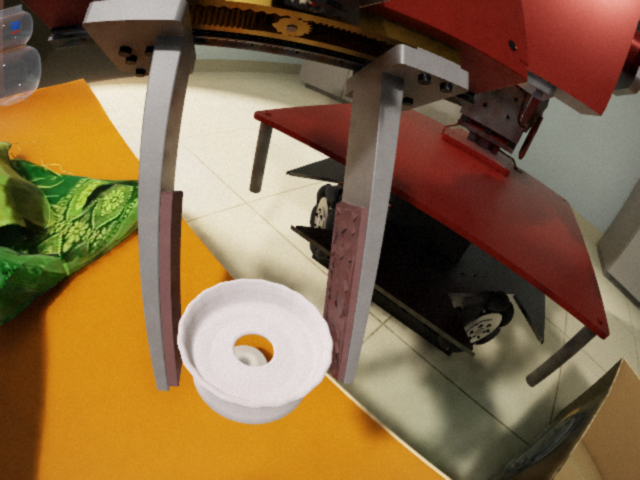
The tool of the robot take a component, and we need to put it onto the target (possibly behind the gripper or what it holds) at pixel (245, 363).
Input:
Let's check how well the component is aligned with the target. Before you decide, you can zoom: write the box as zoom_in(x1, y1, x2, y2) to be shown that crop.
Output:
zoom_in(180, 300, 340, 460)
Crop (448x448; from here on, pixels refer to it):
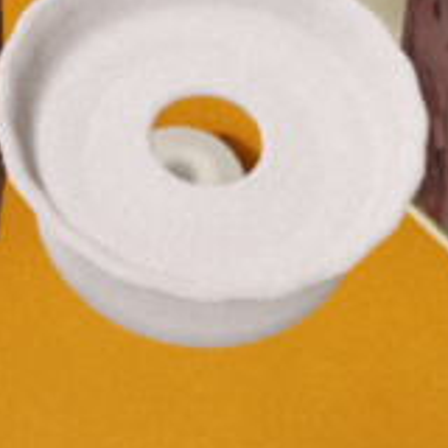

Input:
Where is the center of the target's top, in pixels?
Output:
(182,177)

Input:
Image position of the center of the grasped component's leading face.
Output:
(198,196)

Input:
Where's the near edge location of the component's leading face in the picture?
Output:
(177,346)

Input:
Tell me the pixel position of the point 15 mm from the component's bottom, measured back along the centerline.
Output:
(208,134)

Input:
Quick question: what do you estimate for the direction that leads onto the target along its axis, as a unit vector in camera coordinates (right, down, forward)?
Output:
[-0.26, 0.75, 0.60]

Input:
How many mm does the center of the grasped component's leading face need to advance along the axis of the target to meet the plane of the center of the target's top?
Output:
1.3 mm

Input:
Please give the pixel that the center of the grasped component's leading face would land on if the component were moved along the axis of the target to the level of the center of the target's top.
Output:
(198,200)

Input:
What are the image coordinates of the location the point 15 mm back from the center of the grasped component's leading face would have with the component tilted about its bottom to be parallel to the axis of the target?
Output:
(209,139)

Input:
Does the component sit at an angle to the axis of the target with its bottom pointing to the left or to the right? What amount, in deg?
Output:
0.9° right

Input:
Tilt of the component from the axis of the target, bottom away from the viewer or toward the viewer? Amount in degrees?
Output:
2.8° toward

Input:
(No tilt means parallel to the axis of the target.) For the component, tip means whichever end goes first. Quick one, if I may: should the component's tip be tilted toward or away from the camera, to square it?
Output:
Away

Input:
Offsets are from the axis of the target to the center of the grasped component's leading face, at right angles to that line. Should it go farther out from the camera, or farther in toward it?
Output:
Farther out from the camera, 3.0 mm.

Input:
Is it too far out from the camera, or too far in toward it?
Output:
Too far in toward the camera, 3.0 mm.
